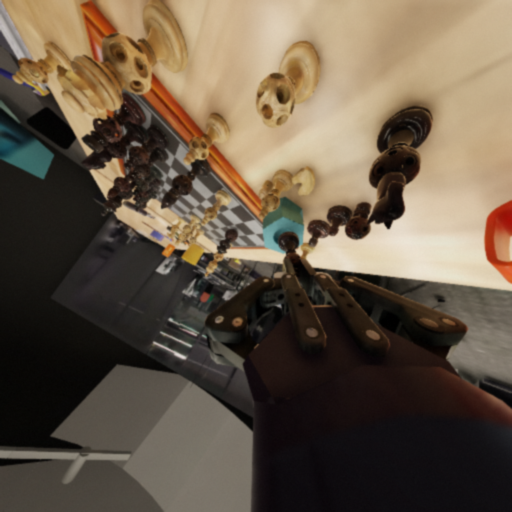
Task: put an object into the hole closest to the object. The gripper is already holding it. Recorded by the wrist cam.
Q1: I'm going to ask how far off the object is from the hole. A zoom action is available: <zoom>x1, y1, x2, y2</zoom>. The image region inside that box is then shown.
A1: <zoom>230, 200, 330, 300</zoom>
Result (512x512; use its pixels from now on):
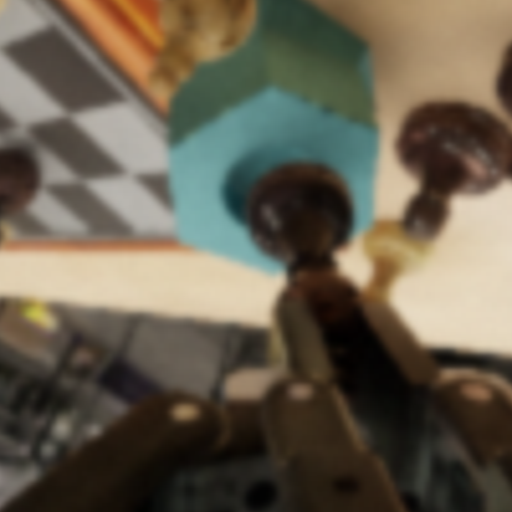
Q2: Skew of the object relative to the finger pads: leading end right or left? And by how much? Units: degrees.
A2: 1° right
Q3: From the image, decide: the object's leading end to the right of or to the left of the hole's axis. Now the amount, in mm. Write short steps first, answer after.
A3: Leading end at [297, 205], hole at [272, 191]
Gap along the axis ≈ 15.2 mm
Pushed straight in, it lands at [291, 173]
Its miss has a component of 21.2 px right
Scale that way ≈ 3.65 px/mm
Offset = 21.2 / 3.65 = 5.8 mm
Answer: 5.8 mm right
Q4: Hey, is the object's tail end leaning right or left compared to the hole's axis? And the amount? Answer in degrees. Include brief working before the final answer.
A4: Leading end at [297, 205]
50 mm back along its center line: [324, 339]
If it were straight, that would be at [321, 343]
The difference has a component of 3.7 px right
At about 4.77 px/mm, that's 3.7 / 4.77 = 0.8 mm
Its tail end leans asin(0.8 / 50) = 1° that way, so its leading end points left
Answer: 1° right
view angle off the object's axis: 36°
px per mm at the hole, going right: 3.6
